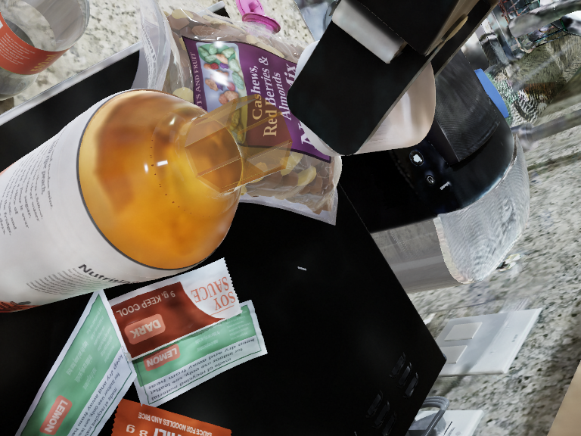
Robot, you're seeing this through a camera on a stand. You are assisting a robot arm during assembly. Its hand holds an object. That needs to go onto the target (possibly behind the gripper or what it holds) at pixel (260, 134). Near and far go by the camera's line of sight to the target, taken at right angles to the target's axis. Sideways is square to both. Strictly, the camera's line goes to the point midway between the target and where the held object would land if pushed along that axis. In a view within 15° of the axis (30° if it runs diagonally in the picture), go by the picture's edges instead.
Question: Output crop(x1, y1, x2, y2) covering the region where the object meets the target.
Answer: crop(170, 10, 410, 250)
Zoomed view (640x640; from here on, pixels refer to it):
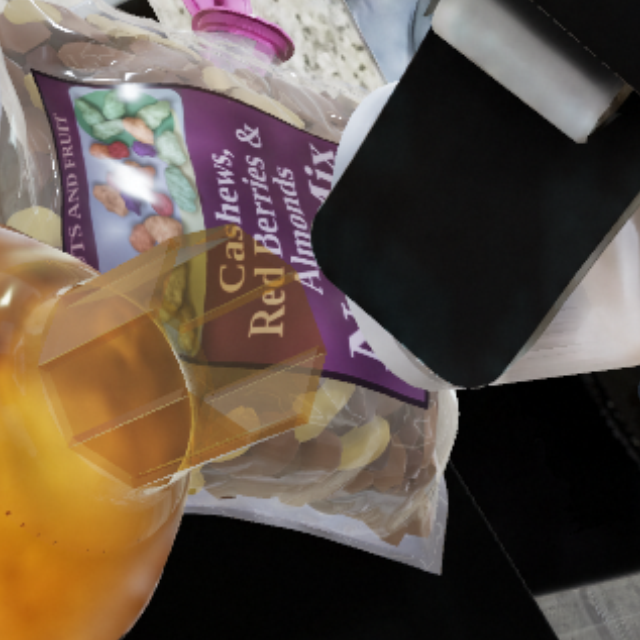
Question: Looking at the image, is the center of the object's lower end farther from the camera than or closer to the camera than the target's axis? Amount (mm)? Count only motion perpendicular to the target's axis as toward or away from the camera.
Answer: closer, 0.5 mm
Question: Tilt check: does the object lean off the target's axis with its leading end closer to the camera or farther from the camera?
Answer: closer
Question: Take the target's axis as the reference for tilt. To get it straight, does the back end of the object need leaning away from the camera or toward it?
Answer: Toward the camera
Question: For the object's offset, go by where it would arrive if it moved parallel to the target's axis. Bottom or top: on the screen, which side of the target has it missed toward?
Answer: top
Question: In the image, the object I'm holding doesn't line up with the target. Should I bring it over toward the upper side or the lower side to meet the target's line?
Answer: lower
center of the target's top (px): [242, 331]
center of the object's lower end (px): [424, 237]
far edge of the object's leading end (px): [499, 200]
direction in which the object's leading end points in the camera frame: [-0.78, 0.06, 0.62]
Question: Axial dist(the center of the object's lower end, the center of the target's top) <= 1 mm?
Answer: no
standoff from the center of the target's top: 28.8 mm
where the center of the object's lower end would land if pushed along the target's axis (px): [236, 326]
